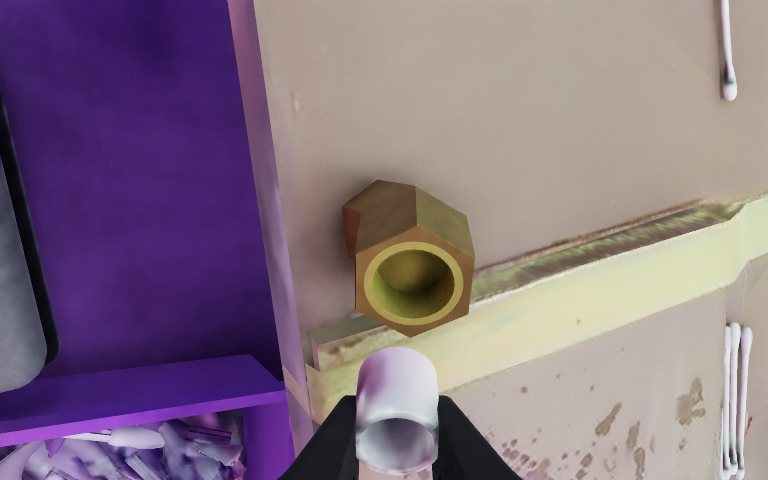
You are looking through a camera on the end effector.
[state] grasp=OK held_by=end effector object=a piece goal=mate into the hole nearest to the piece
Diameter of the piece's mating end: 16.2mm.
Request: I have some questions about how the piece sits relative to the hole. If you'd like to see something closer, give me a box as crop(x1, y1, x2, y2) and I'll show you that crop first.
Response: crop(290, 140, 620, 470)
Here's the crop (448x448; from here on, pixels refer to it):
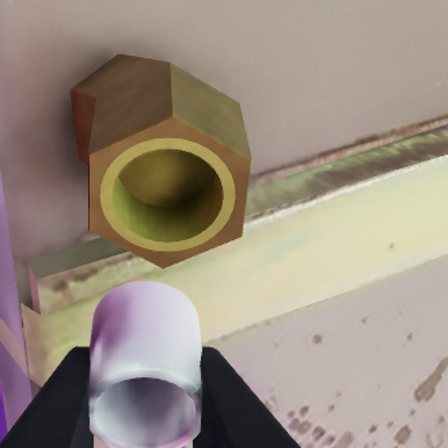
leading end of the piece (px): (145, 320)
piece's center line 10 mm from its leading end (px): (145, 370)
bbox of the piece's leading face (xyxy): [93, 279, 198, 358]
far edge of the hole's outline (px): (167, 242)
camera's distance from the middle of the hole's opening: 12.1 cm
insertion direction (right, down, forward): [0.03, -0.48, 0.88]
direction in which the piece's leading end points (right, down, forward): [0.03, -0.49, 0.87]

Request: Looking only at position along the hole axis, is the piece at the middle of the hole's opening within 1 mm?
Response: no
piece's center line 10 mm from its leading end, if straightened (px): (144, 369)
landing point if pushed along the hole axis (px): (146, 263)

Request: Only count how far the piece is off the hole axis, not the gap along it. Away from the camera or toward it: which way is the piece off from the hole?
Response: away

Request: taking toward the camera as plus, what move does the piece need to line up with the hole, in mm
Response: +13.2 mm

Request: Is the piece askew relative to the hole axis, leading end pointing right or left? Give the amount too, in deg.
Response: 0 deg

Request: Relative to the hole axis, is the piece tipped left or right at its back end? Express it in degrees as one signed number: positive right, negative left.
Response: 0
